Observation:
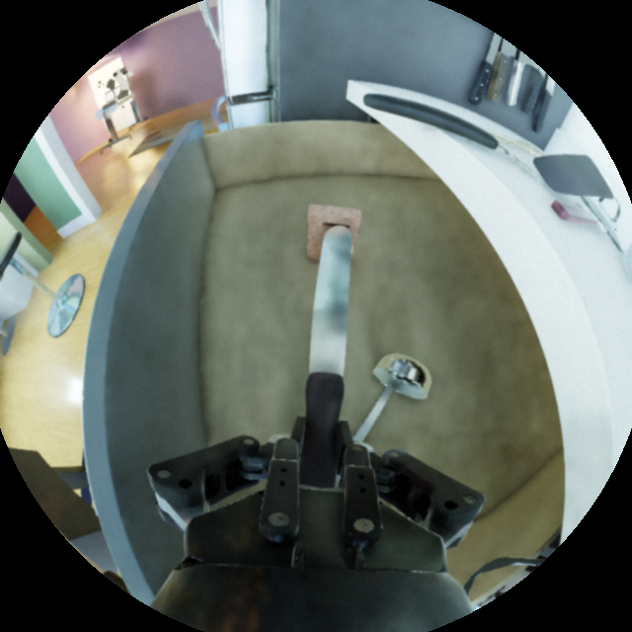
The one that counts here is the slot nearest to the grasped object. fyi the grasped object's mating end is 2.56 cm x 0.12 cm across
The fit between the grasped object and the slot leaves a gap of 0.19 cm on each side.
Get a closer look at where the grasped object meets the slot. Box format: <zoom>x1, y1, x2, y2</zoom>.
<zoom>290, 210, 390, 310</zoom>
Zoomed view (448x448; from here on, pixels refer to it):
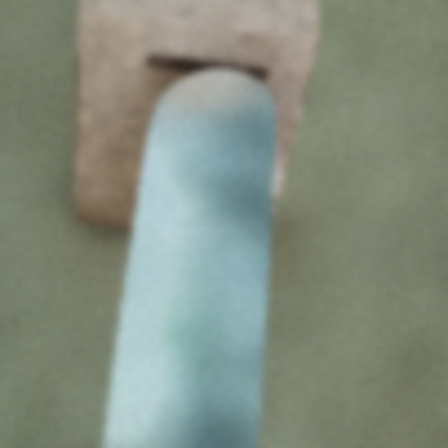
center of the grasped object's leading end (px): (217, 69)
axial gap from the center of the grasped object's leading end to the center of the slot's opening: 2.9 mm
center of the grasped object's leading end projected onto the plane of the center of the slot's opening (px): (217, 61)
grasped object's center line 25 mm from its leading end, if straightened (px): (213, 145)

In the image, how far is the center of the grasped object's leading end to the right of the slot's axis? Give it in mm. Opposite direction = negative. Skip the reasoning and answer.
2.4

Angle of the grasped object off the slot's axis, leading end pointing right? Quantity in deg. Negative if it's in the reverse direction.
1.2

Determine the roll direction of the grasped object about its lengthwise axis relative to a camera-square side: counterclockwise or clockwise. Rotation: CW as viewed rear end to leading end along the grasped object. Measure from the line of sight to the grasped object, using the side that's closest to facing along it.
counterclockwise

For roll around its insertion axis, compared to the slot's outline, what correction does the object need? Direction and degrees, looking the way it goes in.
Clockwise 13.8°

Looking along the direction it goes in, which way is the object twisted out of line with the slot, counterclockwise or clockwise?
It's twisted 13.8° counterclockwise out of line.
